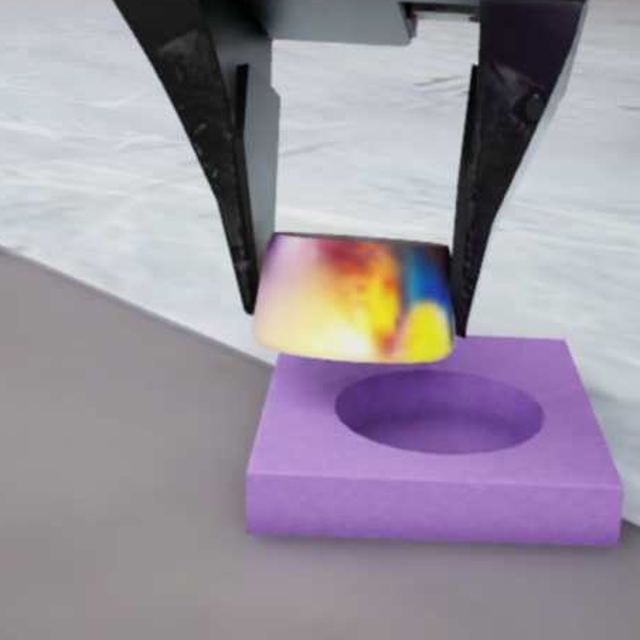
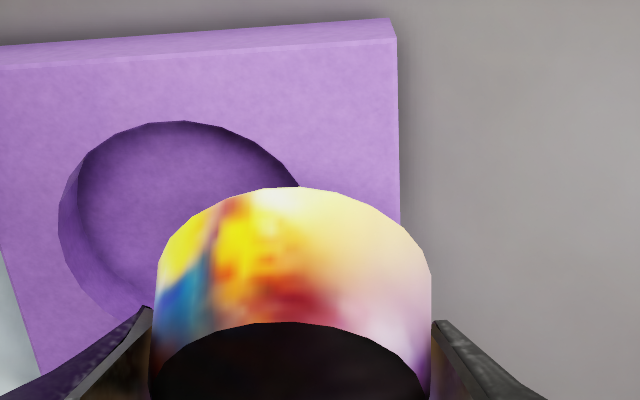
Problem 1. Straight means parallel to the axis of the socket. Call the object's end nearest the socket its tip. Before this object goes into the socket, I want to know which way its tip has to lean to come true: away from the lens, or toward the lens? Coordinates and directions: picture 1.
Away from the lens
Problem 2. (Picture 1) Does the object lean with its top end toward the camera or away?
away
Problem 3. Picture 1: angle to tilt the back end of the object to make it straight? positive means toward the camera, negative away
+13°
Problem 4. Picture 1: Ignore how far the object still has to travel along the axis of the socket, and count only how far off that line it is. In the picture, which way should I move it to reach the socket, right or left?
right
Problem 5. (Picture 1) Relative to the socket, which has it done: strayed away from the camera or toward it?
away
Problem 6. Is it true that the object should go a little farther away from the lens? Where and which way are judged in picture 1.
No
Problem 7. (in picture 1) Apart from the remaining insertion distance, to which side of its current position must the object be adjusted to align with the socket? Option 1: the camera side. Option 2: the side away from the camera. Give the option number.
1
